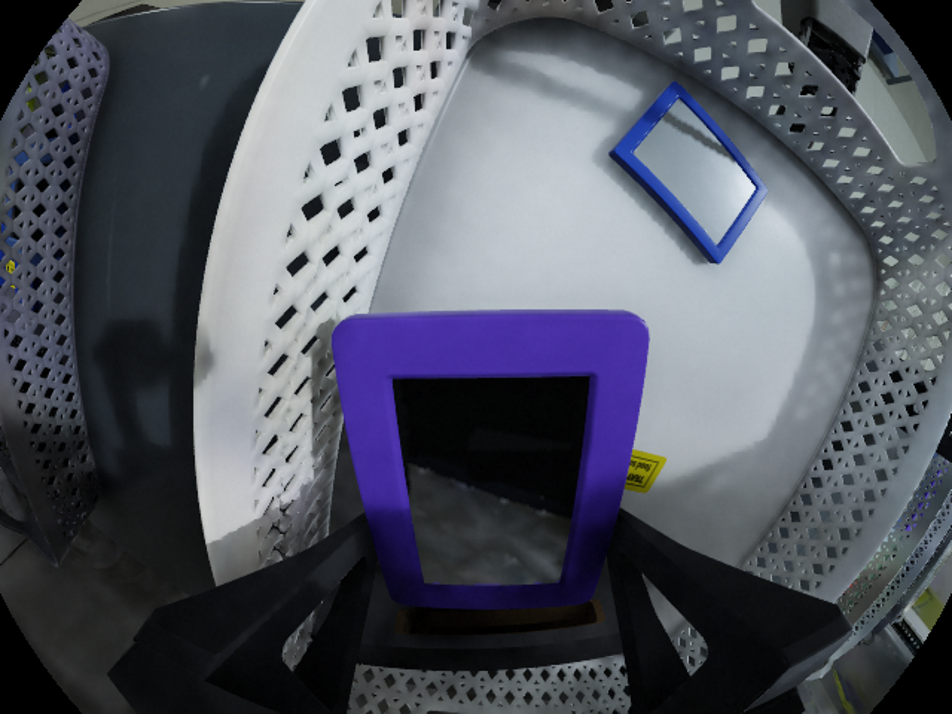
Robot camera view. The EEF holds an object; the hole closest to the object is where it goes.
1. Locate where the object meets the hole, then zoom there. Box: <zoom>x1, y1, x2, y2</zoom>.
<zoom>230, 200, 740, 710</zoom>
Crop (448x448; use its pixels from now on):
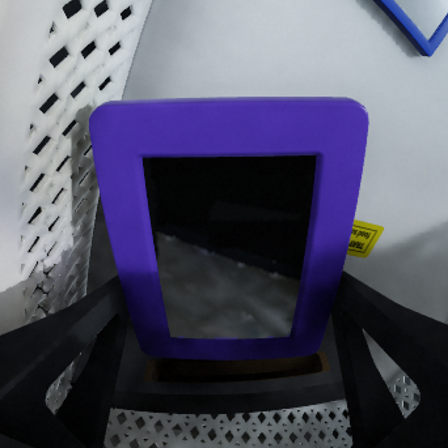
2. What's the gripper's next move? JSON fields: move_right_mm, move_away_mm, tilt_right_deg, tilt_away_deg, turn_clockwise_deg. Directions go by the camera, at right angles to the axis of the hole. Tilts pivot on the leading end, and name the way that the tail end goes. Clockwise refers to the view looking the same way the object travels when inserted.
{"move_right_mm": 3.2, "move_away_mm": 1.7, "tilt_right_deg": -1, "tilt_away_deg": 1, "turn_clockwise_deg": -2}
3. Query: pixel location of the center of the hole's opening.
(237, 371)
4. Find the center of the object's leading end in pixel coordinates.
(230, 354)
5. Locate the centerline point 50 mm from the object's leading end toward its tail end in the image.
(230, 271)
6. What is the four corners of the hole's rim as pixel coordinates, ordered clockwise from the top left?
(154, 361), (318, 352), (323, 371), (150, 380)
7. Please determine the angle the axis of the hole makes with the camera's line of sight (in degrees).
31 deg
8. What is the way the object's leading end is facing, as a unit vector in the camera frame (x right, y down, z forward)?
[0.03, 0.95, 0.32]
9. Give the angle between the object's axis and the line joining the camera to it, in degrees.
33 deg
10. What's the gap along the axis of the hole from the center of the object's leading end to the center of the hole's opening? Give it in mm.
17 mm
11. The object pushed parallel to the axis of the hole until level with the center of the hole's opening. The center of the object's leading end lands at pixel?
(230, 374)
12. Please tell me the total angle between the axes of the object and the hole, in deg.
2 deg
